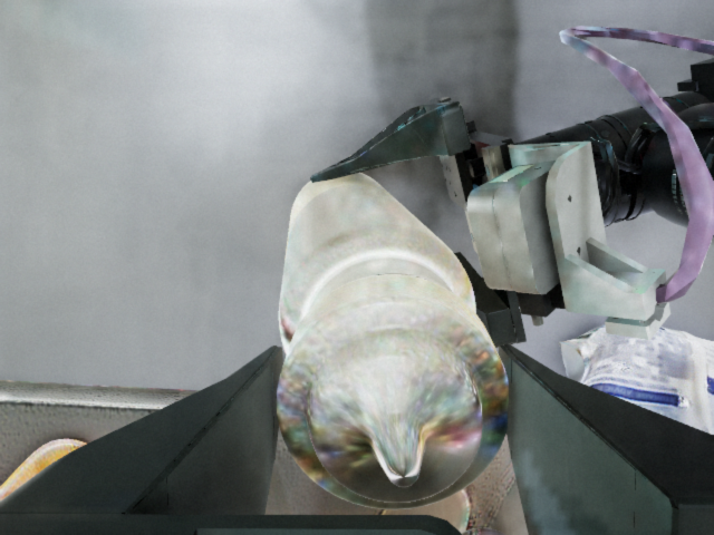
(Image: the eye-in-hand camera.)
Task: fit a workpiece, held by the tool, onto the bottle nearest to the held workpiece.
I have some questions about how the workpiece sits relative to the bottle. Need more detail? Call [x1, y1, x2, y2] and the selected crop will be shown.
[180, 125, 590, 535]
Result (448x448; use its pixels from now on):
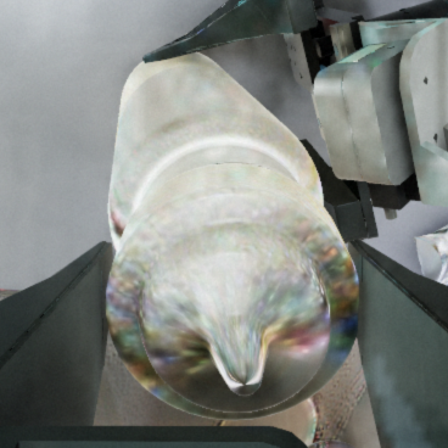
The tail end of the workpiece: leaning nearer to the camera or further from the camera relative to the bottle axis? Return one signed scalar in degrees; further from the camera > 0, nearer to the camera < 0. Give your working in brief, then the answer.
If it were straight, the workpiece would be seen about 29° from end-on
It's seen about 26° from end-on
Its tail end leans 29 - 26 = 3° nearer to the camera, so its leading end points further from the camera
Answer: -3
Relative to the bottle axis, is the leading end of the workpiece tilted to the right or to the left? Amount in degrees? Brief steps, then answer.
Leading end at [230, 271]
30 mm back along its center line: [233, 335]
If it were straight, that would be at [252, 338]
The difference has a component of 16.4 px to the left
At about 4.76 px/mm, that's 16.4 / 4.76 = 3.4 mm
Its tail end leans asin(3.4 / 30) = 7° that way, so its leading end points to the right
Answer: right, 7 deg
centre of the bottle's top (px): [230, 248]
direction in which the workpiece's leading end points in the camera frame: [0.03, -0.25, 0.97]
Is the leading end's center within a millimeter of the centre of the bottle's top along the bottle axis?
no
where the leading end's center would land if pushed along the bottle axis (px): [222, 248]
